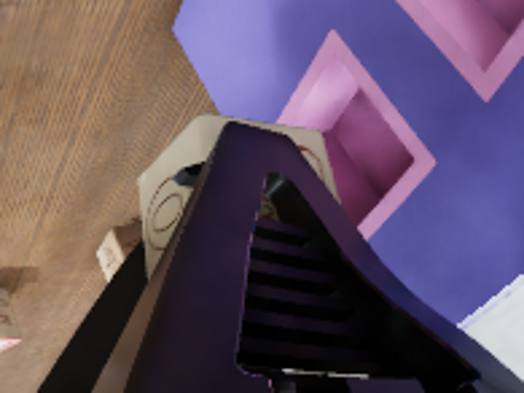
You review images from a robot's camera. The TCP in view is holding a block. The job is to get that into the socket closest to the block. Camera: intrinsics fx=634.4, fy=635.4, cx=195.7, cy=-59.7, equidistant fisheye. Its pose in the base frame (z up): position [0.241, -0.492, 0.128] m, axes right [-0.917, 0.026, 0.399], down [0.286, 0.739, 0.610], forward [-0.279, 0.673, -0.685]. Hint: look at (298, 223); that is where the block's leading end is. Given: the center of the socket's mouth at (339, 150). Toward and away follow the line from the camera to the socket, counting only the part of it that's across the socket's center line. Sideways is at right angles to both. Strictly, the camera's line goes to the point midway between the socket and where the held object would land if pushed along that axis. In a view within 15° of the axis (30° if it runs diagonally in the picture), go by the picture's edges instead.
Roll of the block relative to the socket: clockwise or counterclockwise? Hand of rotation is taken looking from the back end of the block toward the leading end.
Clockwise
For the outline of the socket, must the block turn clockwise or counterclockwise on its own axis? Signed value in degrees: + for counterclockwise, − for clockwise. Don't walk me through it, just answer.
9
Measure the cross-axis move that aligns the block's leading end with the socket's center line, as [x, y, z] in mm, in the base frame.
[-2.6, -6.5, -11.3]
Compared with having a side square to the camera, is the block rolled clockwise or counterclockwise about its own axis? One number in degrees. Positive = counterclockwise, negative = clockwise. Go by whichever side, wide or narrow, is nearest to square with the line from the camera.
25
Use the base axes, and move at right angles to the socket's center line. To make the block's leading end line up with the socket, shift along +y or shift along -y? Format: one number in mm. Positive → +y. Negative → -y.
-6.5
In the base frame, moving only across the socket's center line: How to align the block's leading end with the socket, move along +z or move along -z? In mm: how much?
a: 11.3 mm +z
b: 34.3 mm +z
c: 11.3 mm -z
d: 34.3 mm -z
c
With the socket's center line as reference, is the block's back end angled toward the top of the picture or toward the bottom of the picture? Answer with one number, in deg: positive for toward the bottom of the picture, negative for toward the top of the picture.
-16
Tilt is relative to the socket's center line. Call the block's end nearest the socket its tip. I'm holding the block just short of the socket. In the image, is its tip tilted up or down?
Down
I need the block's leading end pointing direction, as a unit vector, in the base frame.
[-0.84, 0.49, 0.24]
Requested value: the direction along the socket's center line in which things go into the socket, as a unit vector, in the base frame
[-0.93, 0.37, 0.00]
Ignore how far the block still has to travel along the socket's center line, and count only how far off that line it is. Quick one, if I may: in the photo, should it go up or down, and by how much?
Up, 13.2 mm
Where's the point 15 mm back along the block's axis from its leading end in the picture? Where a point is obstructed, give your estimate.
(239, 220)
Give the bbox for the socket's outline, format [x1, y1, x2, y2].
[279, 52, 415, 242]
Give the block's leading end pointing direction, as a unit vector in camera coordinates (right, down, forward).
[0.88, 0.27, 0.40]
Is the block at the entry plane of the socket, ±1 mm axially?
No
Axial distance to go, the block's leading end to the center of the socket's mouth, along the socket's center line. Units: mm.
15.2 mm
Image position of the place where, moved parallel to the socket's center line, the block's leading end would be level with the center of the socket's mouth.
(350, 206)
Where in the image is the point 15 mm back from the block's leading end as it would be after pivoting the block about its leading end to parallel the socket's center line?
(240, 240)
